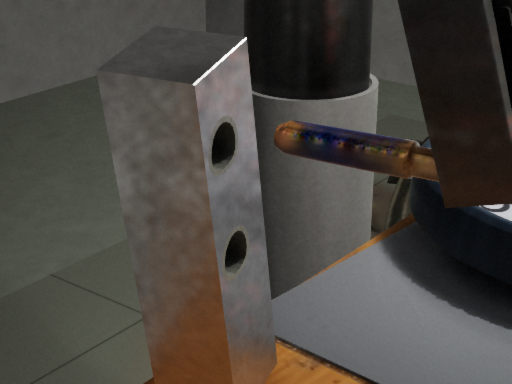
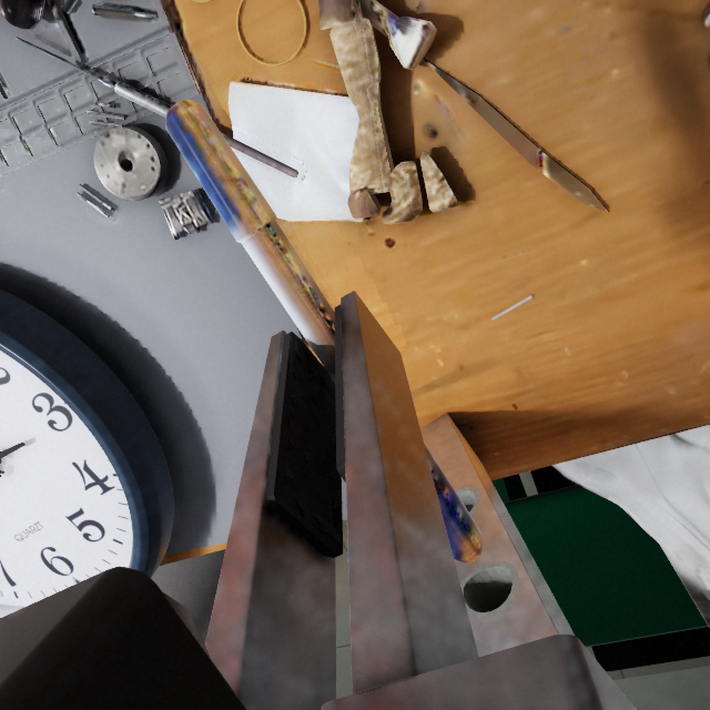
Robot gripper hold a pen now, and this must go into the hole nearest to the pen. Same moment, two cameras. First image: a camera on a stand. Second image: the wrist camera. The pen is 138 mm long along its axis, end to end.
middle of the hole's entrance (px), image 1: (223, 147)
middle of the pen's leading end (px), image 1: (279, 136)
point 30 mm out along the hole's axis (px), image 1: (302, 161)
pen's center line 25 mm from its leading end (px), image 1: (348, 149)
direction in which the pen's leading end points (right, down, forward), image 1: [-0.87, -0.20, 0.45]
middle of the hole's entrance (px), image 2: (487, 587)
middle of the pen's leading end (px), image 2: (469, 552)
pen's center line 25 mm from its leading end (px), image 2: (428, 489)
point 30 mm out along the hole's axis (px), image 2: (438, 523)
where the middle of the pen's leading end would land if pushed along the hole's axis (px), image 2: (510, 606)
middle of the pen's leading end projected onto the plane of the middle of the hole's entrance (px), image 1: (214, 125)
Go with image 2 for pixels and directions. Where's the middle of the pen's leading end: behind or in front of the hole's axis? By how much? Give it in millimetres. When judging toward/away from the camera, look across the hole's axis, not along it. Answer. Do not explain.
in front, 11.9 mm
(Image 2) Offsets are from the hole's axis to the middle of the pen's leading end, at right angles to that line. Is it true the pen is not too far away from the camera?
Yes
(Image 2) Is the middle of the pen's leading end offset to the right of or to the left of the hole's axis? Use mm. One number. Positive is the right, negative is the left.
2.2
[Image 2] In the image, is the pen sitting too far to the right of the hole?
Yes
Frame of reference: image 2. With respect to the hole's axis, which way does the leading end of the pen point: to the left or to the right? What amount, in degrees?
left, 3°
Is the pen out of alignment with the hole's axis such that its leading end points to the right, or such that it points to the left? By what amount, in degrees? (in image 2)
left, 3°
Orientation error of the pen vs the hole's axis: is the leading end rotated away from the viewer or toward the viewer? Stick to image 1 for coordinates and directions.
away
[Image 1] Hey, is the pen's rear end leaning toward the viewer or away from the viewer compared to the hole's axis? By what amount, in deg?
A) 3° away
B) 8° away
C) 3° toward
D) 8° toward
C
